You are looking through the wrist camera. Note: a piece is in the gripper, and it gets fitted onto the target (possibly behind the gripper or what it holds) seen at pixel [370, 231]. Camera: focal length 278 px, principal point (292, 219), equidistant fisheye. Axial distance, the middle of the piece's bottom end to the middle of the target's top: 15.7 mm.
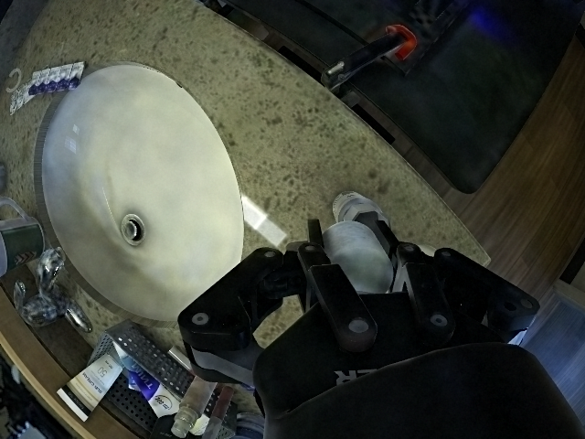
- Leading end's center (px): (347, 247)
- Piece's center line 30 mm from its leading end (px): (356, 272)
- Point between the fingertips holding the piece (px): (344, 234)
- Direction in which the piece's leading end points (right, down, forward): [0.03, -0.33, 0.94]
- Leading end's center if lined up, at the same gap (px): (374, 236)
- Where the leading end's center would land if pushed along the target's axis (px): (344, 240)

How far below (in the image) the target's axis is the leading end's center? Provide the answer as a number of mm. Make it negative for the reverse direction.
6

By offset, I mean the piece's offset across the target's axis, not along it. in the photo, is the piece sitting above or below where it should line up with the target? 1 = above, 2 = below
2

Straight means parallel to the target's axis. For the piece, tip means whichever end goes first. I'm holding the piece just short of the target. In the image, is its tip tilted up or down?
Up

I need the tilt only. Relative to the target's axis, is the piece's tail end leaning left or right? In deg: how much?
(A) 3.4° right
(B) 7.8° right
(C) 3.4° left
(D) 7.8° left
A

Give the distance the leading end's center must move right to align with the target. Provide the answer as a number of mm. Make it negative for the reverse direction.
16

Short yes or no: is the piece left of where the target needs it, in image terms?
Yes
